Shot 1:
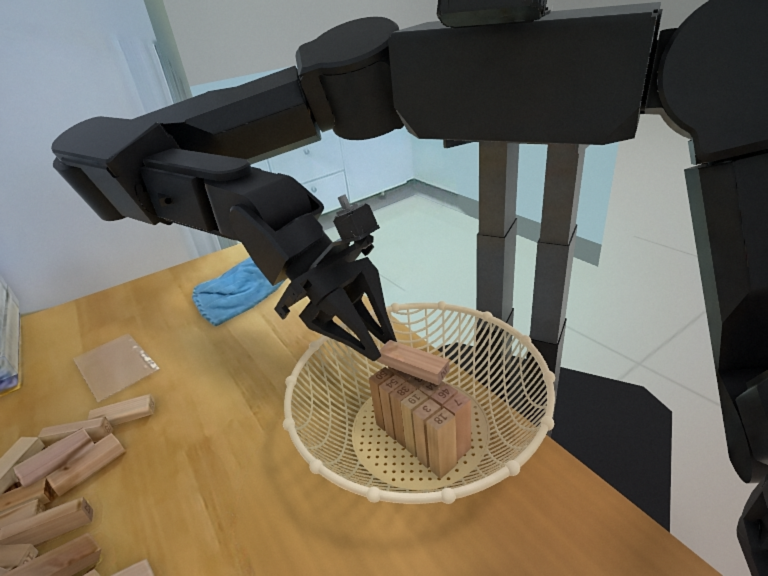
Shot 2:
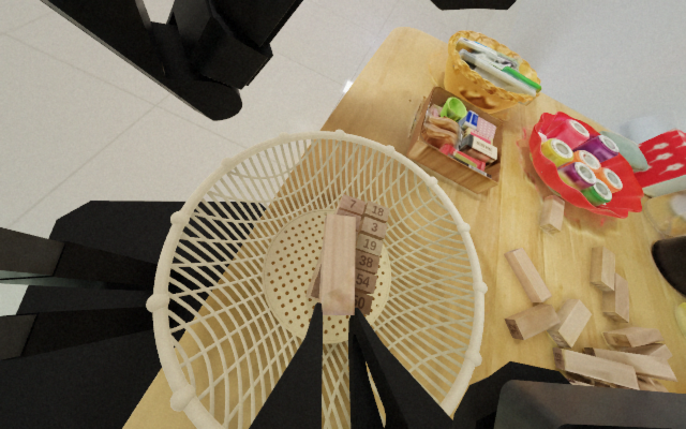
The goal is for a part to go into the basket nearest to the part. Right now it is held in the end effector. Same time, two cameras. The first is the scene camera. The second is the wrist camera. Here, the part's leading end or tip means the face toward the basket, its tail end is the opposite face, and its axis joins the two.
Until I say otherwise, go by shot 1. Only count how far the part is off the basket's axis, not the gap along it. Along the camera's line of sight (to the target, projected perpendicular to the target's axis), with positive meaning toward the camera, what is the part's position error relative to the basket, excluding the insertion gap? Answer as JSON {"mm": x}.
{"mm": -10.9}

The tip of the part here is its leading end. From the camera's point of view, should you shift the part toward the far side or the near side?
The near side

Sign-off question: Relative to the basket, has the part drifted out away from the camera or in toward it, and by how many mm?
Out away from the camera, 10.9 mm
